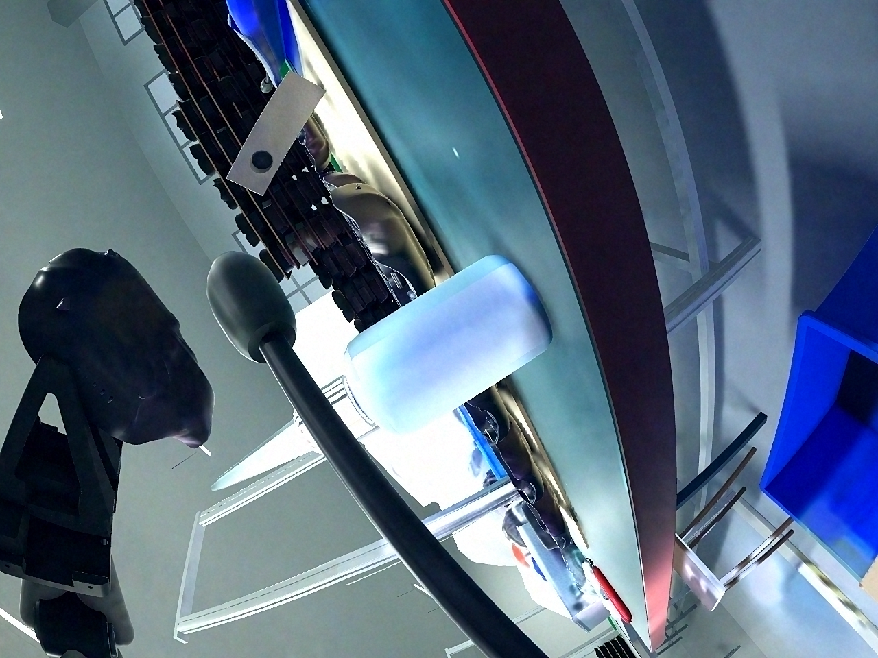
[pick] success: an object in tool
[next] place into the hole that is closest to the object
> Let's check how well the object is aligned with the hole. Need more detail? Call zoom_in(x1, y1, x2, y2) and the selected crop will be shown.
zoom_in(30, 10, 450, 430)
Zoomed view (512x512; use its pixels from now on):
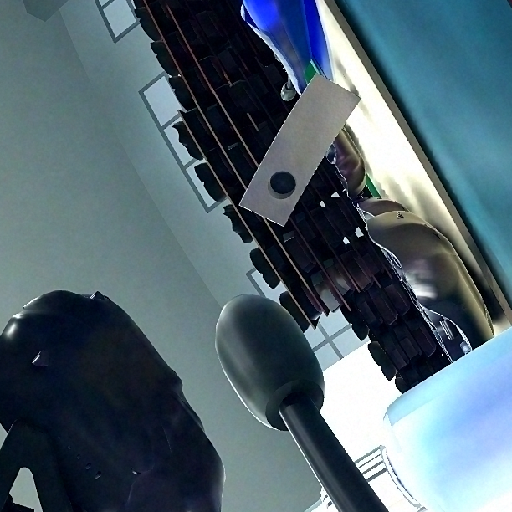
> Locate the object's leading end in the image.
(243, 316)
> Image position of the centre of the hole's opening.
(281, 185)
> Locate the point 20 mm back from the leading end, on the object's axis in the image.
(275, 379)
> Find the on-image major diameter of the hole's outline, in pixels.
29
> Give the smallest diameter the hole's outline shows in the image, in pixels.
27
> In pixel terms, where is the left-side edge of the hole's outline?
(267, 188)
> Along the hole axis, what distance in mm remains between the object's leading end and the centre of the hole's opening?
Unclear from nearly end-on: roughly 179 to 207 mm. A look from the side would help.
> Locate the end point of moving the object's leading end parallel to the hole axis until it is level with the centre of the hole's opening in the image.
(285, 181)
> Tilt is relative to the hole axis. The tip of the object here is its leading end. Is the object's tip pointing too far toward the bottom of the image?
No
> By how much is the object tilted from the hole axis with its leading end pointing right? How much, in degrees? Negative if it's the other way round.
-17
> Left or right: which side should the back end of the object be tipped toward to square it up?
Left
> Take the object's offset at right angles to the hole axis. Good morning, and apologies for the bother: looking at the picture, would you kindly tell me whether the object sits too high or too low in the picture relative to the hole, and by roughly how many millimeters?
Too high, by 1.5 mm
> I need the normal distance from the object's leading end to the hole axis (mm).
2.7
